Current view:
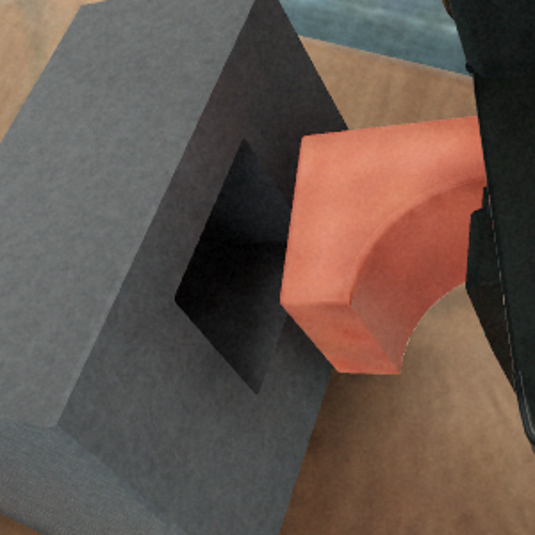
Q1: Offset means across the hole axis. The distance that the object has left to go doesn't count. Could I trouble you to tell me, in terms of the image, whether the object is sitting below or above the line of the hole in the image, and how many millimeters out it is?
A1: Above, 2 mm
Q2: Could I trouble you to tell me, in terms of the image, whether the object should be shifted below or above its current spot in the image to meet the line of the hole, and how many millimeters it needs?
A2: Below, 2 mm
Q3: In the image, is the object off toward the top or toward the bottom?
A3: Top
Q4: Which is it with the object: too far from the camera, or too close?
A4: Too far from the camera, 9 mm.
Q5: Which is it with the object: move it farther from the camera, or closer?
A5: Move it closer to the camera, 9 mm.
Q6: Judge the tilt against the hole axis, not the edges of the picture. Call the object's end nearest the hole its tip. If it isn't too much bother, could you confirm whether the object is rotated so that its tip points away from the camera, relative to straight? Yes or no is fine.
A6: No
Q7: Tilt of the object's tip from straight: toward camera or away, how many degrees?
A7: Toward, 8°
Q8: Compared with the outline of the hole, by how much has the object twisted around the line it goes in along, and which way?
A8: Anticlockwise, 8°.
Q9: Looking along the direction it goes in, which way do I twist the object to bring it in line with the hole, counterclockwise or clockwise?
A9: Twist it 8° clockwise.
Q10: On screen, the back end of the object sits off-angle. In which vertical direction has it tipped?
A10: Up
